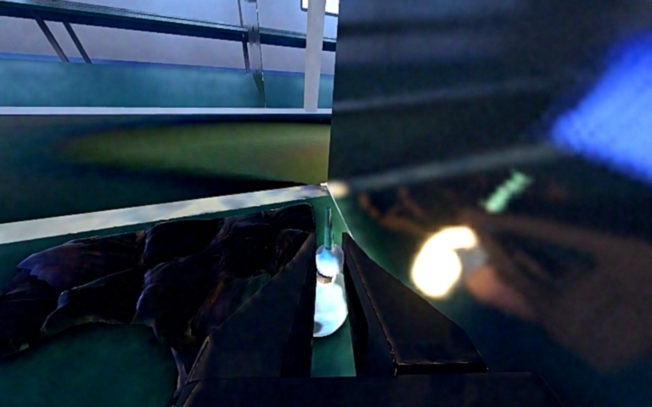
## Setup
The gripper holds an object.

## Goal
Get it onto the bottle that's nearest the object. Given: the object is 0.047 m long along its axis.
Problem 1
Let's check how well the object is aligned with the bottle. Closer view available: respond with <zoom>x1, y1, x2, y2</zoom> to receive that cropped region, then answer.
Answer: <zoom>280, 210, 380, 310</zoom>
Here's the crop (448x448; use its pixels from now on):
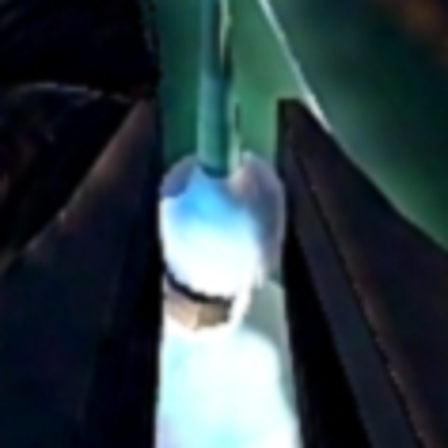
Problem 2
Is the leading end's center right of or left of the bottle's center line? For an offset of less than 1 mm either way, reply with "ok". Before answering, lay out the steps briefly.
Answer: Leading end at [223, 240], bottle at [204, 260]
Gap along the axis ≈ 5.6 mm
Pushed straight on, it lands at [217, 261]
Its miss has a component of 12.6 px right
Scale that way ≈ 7.44 px/mm
Offset = 12.6 / 7.44 = 1.7 mm
Answer: right
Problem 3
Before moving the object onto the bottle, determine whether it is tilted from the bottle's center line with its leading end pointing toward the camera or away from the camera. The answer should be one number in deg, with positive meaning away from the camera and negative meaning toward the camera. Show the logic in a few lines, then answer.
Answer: If it were straight, the object would be seen about 31° from end-on
It's seen about 29° from end-on
Its tail end leans 31 - 29 = 2° toward the camera, so its leading end points away from the camera
Answer: 2
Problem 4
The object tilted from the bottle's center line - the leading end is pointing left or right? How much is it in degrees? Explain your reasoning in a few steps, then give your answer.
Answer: Leading end at [223, 240]
30 mm back along its center line: [217, 97]
If it were straight, that would be at [259, 94]
The difference has a component of 40.1 px left
At about 9.33 px/mm, that's 40.1 / 9.33 = 4.3 mm
Its tail end leans asin(4.3 / 30) = 8° that way, so its leading end points right
Answer: right, 8°
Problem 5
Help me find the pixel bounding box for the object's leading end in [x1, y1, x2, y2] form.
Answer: [160, 185, 285, 299]
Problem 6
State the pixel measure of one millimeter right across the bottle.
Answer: 7.4
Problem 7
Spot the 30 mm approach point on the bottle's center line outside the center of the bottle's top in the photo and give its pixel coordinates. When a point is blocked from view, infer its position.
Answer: [236, 125]
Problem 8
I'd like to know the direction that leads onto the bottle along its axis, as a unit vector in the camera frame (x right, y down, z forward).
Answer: [-0.12, 0.73, 0.67]
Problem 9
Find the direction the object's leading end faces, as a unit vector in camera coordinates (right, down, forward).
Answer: [0.03, 0.72, 0.69]
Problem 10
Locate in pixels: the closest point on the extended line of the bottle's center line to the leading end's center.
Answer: [209, 239]
